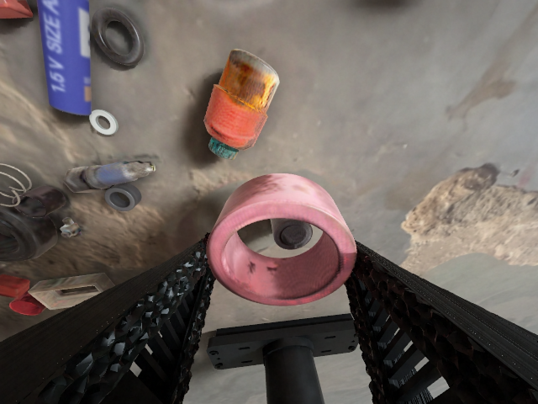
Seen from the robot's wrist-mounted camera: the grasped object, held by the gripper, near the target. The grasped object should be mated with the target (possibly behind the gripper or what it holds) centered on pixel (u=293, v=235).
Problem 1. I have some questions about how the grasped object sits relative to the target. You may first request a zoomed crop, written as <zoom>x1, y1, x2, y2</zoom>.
<zoom>170, 150, 340, 320</zoom>
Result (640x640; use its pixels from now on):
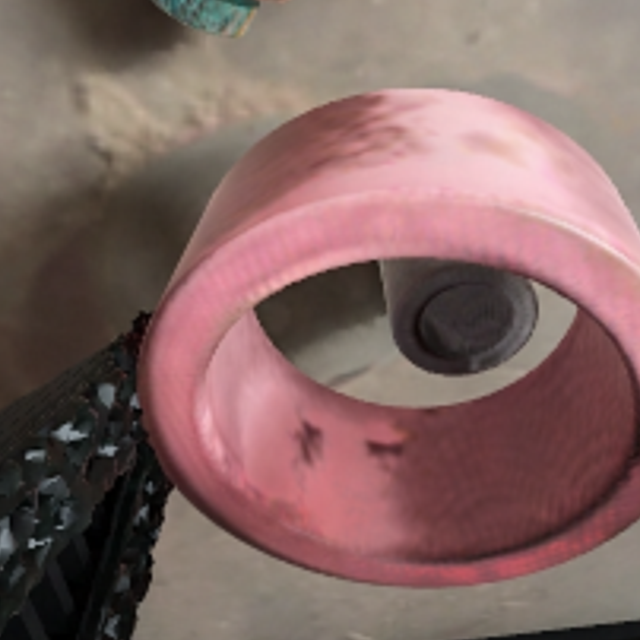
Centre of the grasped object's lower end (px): [412, 289]
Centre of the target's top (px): [466, 323]
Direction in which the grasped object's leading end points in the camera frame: [0.04, -0.51, 0.86]
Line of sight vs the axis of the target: 42.5°
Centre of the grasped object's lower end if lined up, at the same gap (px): [475, 350]
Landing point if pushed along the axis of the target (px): [406, 263]
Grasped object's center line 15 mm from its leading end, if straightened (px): [427, 353]
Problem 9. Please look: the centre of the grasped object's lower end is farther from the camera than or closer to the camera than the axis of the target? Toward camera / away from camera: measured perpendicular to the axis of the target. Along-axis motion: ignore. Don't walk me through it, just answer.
Closer
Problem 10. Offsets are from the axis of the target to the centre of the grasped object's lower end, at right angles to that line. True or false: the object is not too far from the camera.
True
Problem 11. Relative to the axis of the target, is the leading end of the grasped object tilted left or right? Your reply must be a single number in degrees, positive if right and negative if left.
8.0
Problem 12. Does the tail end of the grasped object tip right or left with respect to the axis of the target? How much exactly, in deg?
8.0° left
